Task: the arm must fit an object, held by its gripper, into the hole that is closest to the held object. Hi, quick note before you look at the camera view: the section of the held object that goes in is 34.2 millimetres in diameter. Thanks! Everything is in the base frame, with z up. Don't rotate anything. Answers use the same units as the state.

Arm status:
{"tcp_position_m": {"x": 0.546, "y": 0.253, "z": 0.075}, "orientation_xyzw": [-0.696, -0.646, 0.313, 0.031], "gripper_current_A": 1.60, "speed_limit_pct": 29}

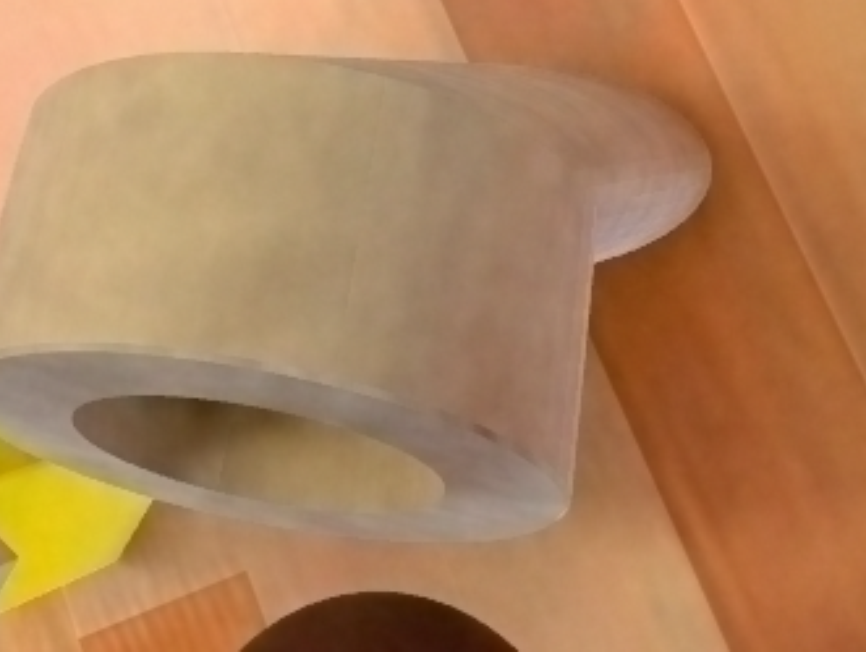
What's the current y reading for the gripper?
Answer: 0.253 m
